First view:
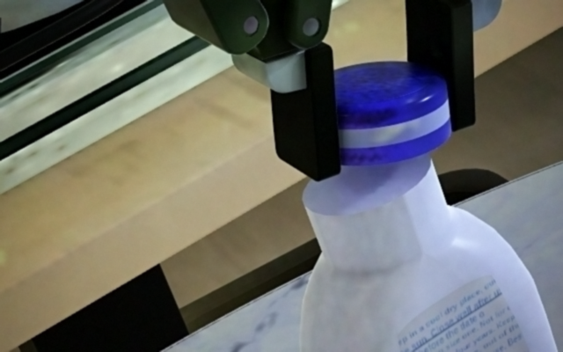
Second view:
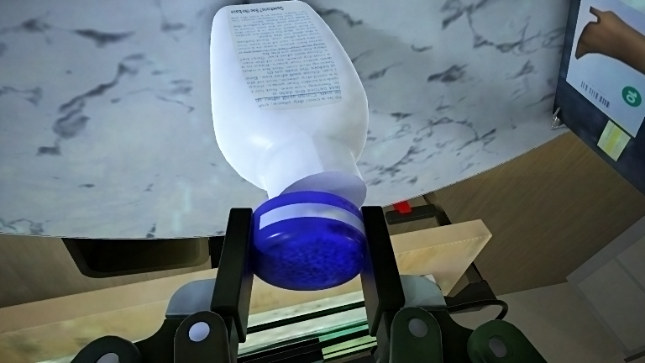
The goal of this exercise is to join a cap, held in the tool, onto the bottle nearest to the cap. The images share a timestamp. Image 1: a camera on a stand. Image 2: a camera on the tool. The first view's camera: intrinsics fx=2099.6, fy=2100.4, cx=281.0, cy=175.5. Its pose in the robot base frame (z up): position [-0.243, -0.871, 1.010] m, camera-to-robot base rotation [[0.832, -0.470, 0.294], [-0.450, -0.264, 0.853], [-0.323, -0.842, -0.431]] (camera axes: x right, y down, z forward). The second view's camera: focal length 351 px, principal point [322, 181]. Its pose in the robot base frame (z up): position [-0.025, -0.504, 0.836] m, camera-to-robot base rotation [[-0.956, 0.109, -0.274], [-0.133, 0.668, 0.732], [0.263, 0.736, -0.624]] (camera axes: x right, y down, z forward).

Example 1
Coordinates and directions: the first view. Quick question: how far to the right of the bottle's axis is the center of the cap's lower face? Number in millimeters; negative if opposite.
6
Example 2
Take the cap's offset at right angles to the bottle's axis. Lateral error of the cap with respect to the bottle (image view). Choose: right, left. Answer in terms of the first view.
Right
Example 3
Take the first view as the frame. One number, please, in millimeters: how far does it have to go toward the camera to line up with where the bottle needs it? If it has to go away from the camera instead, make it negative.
+3 mm
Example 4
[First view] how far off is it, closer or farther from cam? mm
farther, 3 mm
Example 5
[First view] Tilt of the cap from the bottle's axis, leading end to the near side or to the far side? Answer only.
near side
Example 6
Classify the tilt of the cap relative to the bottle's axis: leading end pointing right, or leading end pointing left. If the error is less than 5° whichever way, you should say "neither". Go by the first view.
left
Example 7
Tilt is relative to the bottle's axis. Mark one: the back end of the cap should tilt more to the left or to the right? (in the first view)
left
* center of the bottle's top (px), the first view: [365, 178]
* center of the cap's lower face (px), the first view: [377, 139]
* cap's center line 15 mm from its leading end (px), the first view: [371, 86]
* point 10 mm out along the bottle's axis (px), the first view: [354, 146]
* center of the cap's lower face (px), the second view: [307, 226]
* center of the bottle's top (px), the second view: [320, 205]
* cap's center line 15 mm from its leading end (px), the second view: [307, 264]
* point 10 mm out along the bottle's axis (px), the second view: [328, 226]
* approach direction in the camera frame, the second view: [-0.26, -0.74, 0.62]
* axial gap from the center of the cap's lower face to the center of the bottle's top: 8 mm
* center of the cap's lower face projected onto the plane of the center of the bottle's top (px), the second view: [302, 208]
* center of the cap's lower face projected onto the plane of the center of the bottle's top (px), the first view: [386, 165]
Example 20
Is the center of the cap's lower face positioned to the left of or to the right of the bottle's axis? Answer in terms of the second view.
left
